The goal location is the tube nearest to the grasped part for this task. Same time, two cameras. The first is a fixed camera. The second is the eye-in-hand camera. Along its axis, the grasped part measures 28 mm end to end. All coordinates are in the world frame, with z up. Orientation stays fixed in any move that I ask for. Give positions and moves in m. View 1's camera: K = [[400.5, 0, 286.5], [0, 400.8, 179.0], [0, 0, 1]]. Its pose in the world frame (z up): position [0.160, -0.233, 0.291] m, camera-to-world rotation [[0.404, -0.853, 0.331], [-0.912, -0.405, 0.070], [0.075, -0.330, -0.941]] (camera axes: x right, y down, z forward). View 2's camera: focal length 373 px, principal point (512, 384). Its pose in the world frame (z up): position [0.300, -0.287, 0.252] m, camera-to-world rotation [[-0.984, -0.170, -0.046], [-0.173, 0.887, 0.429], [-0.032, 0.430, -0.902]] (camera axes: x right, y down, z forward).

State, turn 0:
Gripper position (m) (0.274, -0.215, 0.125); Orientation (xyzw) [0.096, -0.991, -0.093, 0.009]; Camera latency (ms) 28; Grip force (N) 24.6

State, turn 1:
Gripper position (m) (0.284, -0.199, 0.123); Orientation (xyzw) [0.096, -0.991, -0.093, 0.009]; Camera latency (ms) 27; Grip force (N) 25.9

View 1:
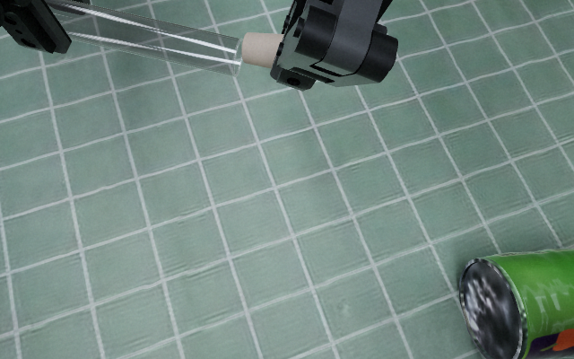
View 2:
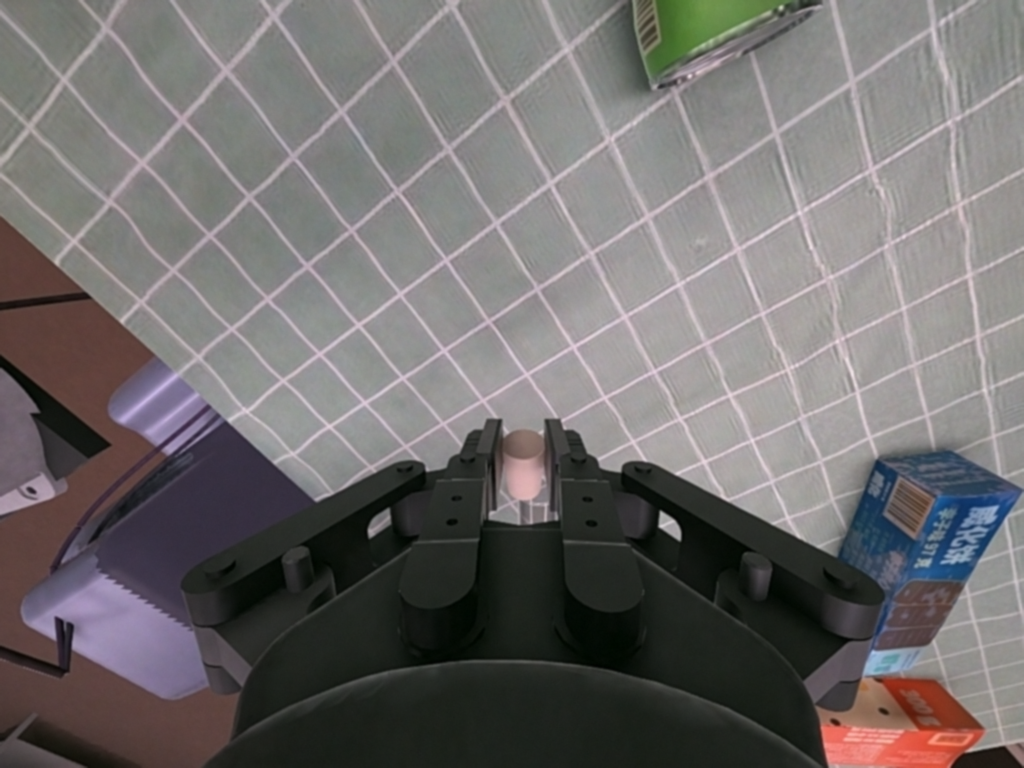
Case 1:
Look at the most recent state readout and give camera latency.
27 ms
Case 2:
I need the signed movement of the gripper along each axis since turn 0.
(0.010, 0.016, -0.002)
